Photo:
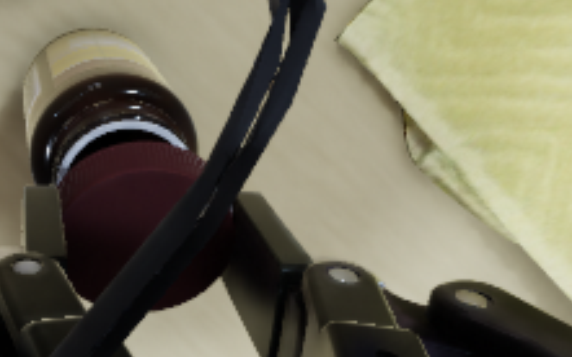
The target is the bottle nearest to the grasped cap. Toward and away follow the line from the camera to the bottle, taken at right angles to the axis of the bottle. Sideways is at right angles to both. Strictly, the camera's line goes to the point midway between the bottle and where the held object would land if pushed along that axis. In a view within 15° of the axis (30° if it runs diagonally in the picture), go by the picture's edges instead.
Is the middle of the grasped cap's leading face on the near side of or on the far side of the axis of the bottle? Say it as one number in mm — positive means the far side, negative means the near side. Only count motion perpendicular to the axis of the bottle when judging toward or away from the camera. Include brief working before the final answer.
Leading end at [137, 216], bottle at [126, 188]
Gap along the axis ≈ 15.3 mm
Pushed straight on, it lands at [126, 189]
Its miss has a component of 0.9 px to the far side
Scale that way ≈ 3.65 px/mm
Offset = 0.9 / 3.65 = 0.2 mm
So: +0.2
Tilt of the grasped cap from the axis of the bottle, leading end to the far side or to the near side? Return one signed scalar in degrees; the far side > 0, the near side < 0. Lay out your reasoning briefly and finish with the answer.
If it were straight, the grasped cap would be seen about 28° from end-on
It's seen about 38° from end-on
Its back end leans 38 - 28 = 10° to the far side, so its leading end points to the near side
So: -10
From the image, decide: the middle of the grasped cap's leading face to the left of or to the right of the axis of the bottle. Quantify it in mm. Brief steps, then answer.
Leading end at [137, 216], bottle at [126, 188]
Gap along the axis ≈ 15.3 mm
Pushed straight on, it lands at [126, 189]
Its miss has a component of 0.6 px left
Scale that way ≈ 4.05 px/mm
Offset = 0.6 / 4.05 = 0.1 mm
So: 0.1 mm left
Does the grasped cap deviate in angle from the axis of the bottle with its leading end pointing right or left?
right
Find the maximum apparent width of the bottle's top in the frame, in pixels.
143
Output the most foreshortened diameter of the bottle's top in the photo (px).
128
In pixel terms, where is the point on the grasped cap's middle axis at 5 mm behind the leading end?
[140, 230]
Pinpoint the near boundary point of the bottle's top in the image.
[102, 126]
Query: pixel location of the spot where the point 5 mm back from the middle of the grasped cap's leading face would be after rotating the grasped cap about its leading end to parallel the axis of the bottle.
[141, 226]
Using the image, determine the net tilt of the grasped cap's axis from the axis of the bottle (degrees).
12
